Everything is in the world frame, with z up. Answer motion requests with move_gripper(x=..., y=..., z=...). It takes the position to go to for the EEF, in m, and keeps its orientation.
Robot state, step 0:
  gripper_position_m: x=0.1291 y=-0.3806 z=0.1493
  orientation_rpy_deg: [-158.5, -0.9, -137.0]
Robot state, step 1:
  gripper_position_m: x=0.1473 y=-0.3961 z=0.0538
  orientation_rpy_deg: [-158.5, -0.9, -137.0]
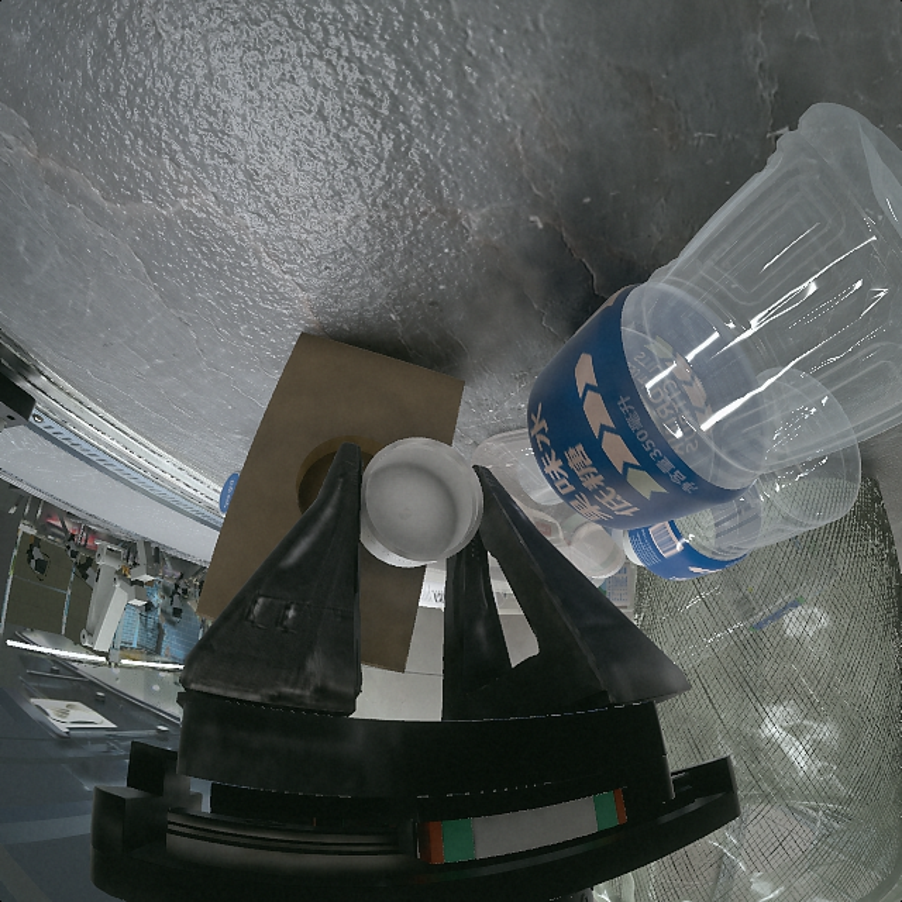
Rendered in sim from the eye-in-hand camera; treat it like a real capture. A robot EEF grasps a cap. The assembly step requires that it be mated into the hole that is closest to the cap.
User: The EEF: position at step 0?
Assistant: x=0.1291 y=-0.3806 z=0.1493
